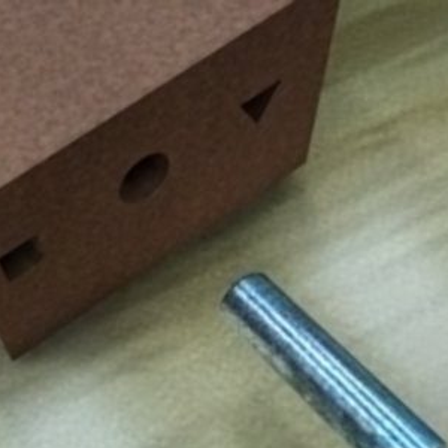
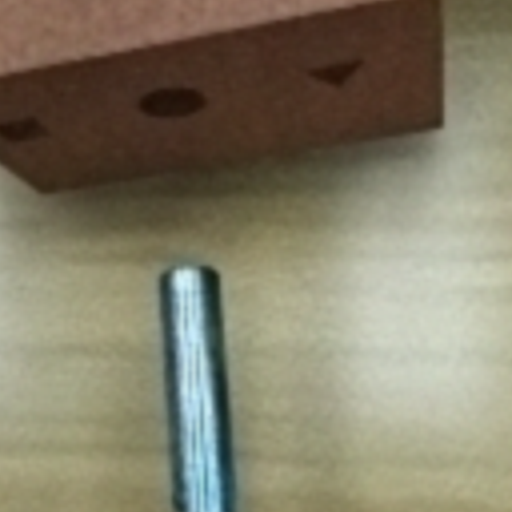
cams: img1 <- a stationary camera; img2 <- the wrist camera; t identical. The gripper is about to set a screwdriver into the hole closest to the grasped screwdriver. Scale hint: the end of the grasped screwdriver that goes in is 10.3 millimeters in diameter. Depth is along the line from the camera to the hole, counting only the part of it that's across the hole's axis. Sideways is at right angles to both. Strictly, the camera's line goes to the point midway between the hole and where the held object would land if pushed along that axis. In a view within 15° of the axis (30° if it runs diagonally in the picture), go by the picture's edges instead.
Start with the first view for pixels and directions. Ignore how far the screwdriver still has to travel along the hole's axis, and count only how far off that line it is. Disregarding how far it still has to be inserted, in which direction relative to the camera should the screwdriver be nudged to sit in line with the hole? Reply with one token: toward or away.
toward

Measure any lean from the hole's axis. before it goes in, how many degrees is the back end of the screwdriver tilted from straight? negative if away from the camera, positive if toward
+4.3°

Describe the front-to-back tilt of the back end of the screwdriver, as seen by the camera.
Leaning toward the camera

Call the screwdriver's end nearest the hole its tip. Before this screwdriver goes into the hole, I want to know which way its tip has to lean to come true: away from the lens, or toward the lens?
Toward the lens

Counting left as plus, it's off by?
2 mm

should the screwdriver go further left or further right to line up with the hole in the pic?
further right

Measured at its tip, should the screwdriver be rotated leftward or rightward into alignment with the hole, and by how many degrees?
Rightward, 2.6°

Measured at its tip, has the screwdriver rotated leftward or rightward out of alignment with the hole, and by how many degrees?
Leftward, 2.6°
